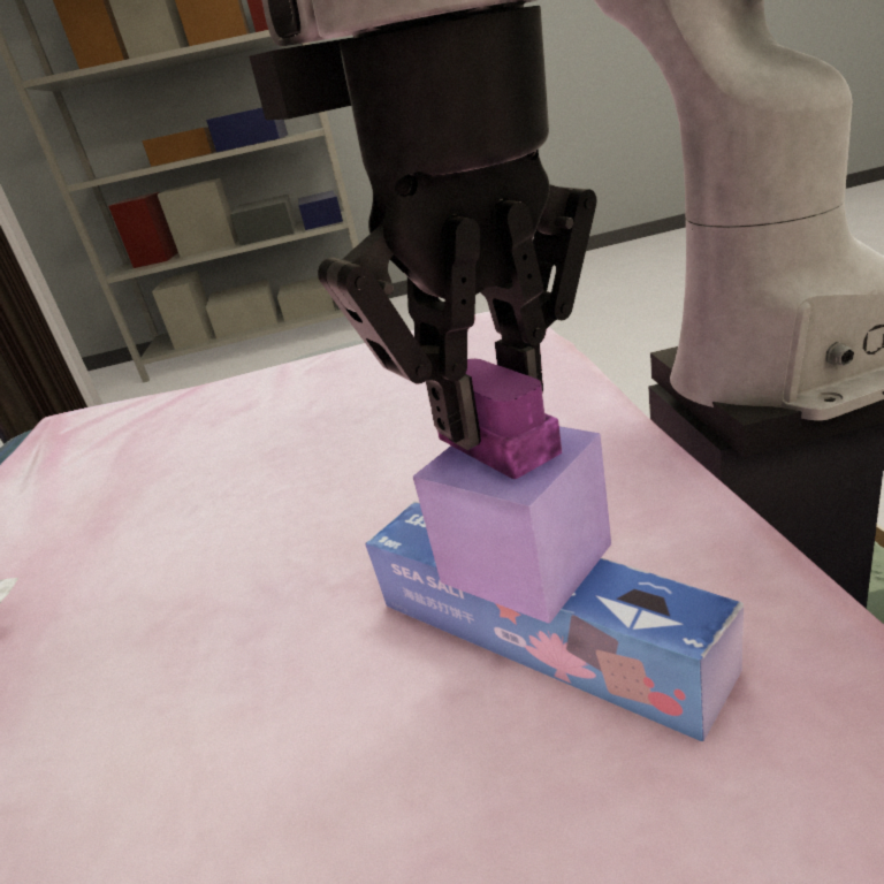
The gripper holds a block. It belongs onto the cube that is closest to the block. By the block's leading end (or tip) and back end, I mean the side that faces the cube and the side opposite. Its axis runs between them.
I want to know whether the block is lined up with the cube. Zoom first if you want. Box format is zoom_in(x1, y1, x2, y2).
zoom_in(340, 300, 650, 610)
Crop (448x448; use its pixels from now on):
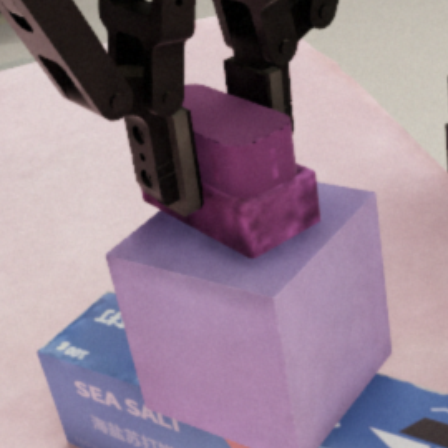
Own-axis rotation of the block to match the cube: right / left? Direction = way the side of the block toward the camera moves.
right
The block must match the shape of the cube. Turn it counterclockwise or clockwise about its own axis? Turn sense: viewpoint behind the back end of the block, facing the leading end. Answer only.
counterclockwise
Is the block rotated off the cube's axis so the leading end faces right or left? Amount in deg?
left, 1°
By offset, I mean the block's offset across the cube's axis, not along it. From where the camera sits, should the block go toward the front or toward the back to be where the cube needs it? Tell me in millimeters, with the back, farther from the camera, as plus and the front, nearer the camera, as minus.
-5.2 mm
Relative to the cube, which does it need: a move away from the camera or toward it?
toward
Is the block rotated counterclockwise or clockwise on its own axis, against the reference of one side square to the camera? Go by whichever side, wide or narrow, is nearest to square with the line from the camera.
counterclockwise
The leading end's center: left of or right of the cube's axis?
left
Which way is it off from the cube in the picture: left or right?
Left
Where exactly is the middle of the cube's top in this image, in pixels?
x=241, y=221
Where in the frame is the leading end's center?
x=227, y=209
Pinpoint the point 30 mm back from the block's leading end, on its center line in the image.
x=215, y=132
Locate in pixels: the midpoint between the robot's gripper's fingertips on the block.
x=218, y=165
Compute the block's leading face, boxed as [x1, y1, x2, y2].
[141, 167, 323, 260]
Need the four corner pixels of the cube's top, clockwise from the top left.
x=101, y=253, x=216, y=163, x=381, y=189, x=274, y=297
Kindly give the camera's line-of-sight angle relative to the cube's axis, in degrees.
61°
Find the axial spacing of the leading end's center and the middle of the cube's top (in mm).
2.8 mm
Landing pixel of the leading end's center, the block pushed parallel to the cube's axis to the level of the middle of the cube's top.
x=229, y=216
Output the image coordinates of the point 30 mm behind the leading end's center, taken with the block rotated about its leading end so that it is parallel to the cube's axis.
x=213, y=131
